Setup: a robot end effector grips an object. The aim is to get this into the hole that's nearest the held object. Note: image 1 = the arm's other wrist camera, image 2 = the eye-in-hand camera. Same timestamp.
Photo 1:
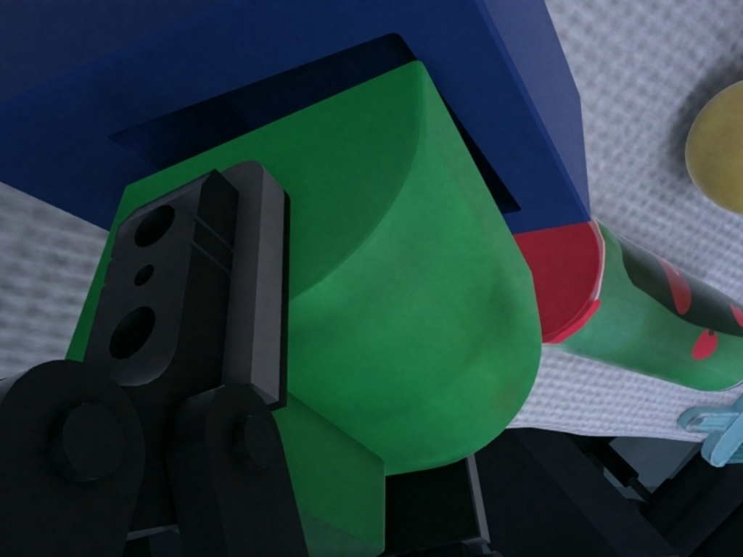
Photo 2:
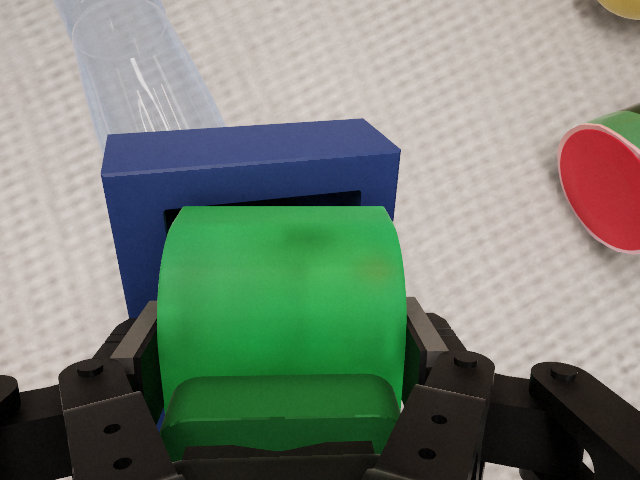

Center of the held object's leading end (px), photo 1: [344, 235]
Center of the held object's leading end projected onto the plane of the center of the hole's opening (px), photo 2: [276, 275]
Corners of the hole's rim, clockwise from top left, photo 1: [105, 136], [397, 30], [522, 210], [296, 252]
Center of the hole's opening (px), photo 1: [331, 176]
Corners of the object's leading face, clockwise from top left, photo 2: [181, 206], [385, 206], [374, 375], [195, 379]
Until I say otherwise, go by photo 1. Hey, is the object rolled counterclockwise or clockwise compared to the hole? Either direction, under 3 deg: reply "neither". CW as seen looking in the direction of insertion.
neither
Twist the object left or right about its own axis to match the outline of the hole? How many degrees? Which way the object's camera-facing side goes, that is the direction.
Left, 1.0 deg
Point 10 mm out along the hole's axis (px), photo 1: [328, 219]
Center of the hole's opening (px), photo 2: [269, 282]
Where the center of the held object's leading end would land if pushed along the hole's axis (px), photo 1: [347, 179]
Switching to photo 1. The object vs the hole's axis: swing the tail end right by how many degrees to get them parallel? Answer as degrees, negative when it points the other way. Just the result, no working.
0.0
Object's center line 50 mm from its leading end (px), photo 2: [283, 394]
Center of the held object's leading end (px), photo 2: [285, 297]
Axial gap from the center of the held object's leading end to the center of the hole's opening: 13.0 mm
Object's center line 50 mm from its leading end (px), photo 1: [330, 475]
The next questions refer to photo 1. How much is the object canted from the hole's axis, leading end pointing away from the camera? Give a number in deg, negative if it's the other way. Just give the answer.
16.1
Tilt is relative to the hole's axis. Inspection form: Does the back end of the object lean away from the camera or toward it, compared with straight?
The back end leans 16.1° toward the camera.
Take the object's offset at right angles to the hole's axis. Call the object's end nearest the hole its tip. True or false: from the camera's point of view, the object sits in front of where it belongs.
False
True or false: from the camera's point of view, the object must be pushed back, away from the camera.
False
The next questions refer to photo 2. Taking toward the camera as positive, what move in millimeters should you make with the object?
-1.7 mm
